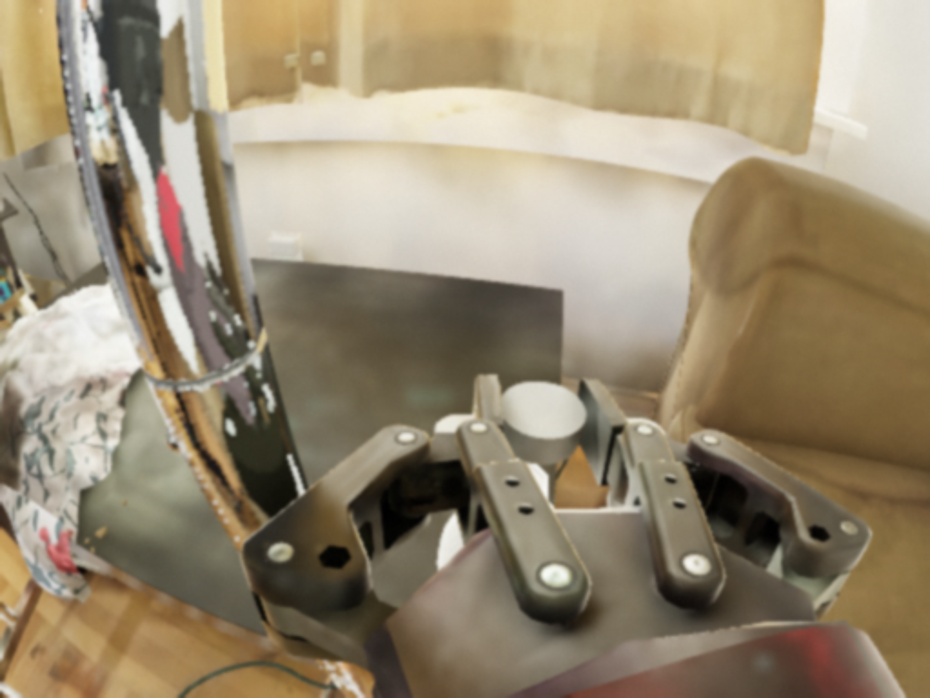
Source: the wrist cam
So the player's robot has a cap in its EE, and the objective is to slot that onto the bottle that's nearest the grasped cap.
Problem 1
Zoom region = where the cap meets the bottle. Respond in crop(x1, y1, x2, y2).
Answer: crop(430, 370, 620, 560)
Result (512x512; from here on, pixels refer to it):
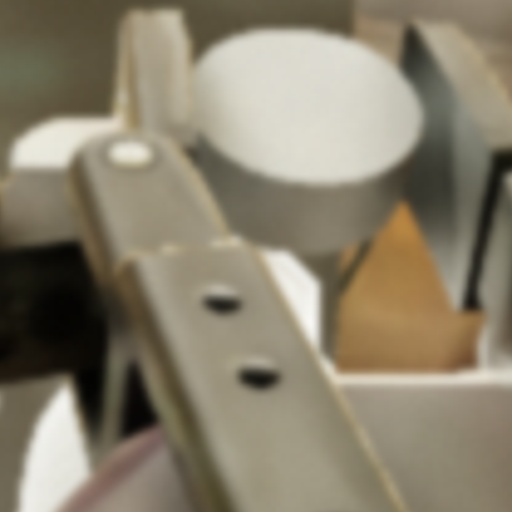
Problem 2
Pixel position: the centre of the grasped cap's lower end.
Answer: (291, 171)
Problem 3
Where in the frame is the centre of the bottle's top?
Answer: (235, 299)
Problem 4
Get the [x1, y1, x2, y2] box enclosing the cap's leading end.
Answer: [178, 99, 402, 253]
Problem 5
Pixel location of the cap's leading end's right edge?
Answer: (403, 190)
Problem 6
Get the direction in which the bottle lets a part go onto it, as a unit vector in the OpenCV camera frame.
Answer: [-0.03, 0.80, 0.59]
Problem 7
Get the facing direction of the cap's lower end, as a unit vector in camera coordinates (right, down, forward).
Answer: [-0.04, 0.84, 0.55]
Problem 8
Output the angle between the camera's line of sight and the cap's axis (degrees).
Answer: 48°
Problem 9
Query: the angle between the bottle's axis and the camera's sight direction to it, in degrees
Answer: 38°
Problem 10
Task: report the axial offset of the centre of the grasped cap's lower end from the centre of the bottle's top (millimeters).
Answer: 20.3 mm
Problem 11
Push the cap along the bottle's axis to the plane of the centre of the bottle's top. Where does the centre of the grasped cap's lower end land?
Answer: (271, 270)
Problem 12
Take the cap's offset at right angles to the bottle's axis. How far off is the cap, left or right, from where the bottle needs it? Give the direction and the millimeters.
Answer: 4.1 mm right
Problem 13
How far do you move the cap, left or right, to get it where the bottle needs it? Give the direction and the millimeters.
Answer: 4.1 mm left
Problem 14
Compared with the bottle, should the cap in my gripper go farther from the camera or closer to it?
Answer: It should go closer to the camera.
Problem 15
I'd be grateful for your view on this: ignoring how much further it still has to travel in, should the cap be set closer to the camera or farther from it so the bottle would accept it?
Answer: closer
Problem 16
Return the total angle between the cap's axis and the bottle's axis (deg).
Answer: 3°
